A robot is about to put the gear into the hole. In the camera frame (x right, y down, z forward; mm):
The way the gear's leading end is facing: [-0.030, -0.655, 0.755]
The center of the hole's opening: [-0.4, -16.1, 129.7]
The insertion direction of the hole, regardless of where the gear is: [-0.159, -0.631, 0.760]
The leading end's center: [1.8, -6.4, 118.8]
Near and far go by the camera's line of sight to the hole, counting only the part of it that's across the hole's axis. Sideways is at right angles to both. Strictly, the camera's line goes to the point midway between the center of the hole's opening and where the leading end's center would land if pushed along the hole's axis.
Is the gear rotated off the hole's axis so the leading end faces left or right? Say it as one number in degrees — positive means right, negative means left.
7

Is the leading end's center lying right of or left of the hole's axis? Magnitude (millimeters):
0 mm

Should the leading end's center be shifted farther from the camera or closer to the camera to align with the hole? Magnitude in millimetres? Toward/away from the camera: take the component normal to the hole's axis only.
0 mm
